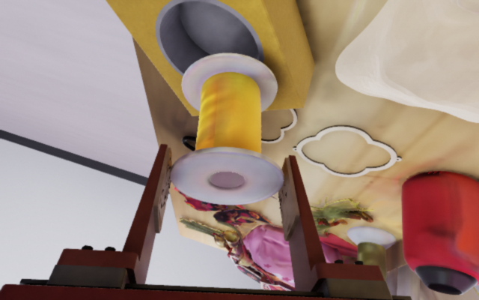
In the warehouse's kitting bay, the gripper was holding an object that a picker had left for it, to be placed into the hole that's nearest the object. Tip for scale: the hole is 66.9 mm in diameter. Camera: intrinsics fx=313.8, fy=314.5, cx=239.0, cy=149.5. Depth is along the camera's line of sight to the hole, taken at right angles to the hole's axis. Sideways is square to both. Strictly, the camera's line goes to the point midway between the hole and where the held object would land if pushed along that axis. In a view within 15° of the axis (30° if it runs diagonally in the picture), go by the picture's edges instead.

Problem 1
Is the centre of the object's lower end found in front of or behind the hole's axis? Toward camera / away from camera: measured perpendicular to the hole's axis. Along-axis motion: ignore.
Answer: Behind

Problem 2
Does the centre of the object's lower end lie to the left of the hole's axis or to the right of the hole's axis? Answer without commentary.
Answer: Right

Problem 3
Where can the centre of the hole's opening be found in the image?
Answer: [208, 50]

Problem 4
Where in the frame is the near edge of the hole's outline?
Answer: [225, 9]

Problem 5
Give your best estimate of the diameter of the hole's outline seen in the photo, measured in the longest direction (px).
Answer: 108

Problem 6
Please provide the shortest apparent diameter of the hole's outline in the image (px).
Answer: 77

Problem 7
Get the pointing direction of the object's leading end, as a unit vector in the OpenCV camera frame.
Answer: [0.03, -0.85, 0.52]

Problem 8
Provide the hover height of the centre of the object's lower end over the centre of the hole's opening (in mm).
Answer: 15

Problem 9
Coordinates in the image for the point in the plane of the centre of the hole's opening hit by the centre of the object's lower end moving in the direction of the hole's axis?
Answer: [236, 73]

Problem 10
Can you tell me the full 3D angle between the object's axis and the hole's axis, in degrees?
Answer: 16
